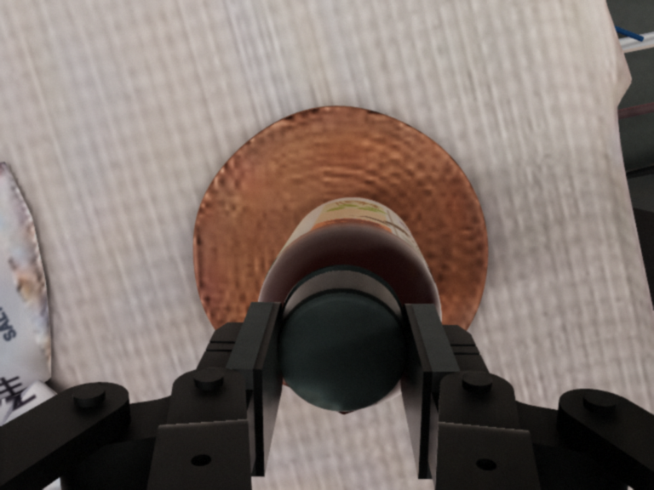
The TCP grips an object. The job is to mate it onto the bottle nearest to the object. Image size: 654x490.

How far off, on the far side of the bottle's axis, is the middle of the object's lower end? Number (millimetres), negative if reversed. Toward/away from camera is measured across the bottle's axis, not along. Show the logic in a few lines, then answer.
Leading end at (342,323), bottle at (345,369)
Gap along the axis ≈ 9.4 mm
Pushed straight on, it lands at (343,314)
Its miss has a component of 55.5 px toward the camera
Scale that way ≈ 3.8 px/mm
Offset = 55.5 / 3.8 = 14.6 mm
Answer: -14.6
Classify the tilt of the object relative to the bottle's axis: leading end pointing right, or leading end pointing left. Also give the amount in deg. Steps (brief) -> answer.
Leading end at (342,323)
10 mm back along its center line: (342,340)
If it were straight, that would be at (341,335)
The difference has a component of 1.1 px right
At about 4.44 px/mm, that's 1.1 / 4.44 = 0.2 mm
Its tail end leans asin(0.2 / 10) = 1° that way, so its leading end points left
Answer: Left, 1°
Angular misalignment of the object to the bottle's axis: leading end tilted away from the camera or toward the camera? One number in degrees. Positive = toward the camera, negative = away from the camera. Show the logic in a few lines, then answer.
Leading end at (342,323)
10 mm back along its center line: (342,340)
If it were straight, that would be at (341,335)
The difference has a component of 4.8 px away from the camera
At about 4.3 px/mm, that's 4.8 / 4.3 = 1.1 mm
Its tail end leans asin(1.1 / 10) = 6° that way, so its leading end points toward the camera
Answer: 6
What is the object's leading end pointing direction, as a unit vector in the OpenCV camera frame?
[0.03, -0.26, 0.97]
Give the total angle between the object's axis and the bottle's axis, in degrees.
7°
